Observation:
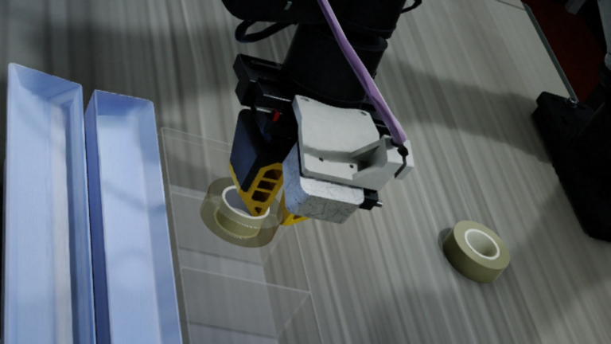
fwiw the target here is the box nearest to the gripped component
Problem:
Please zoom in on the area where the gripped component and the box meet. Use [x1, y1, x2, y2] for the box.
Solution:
[60, 84, 320, 344]
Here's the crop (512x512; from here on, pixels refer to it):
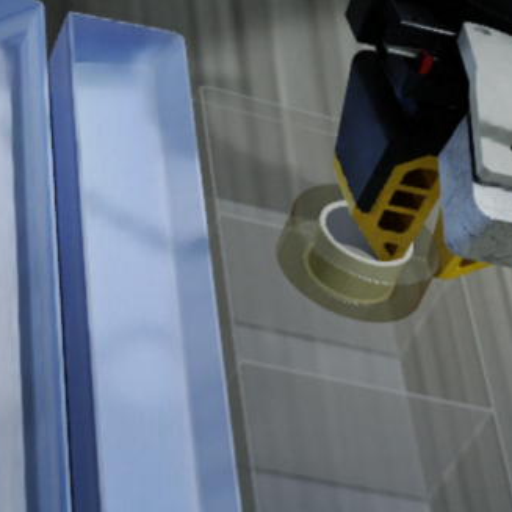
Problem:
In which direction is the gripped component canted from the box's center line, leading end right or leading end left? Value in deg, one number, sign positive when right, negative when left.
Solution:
+5
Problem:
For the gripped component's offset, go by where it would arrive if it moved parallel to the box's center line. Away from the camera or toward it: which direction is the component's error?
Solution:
Away from the camera.
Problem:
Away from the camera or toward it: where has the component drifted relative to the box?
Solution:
Away from it
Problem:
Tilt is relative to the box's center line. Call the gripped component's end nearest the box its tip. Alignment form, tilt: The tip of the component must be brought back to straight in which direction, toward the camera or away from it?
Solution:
The tip must be brought back 3° away from the camera.
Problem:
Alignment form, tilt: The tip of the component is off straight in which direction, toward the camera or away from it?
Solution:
The tip is off straight by 3° toward the camera.
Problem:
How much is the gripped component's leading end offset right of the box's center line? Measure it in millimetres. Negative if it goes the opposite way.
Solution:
-9
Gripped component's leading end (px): (348, 271)
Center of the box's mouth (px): (355, 311)
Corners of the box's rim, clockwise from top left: (218, 214), (459, 269), (492, 409), (238, 357)
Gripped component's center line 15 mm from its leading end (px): (364, 238)
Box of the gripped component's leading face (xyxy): [275, 221, 421, 324]
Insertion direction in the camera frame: [-0.44, 0.70, 0.56]
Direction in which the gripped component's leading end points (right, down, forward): [-0.38, 0.77, 0.51]
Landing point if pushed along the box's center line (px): (340, 286)
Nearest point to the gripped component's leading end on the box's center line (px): (364, 296)
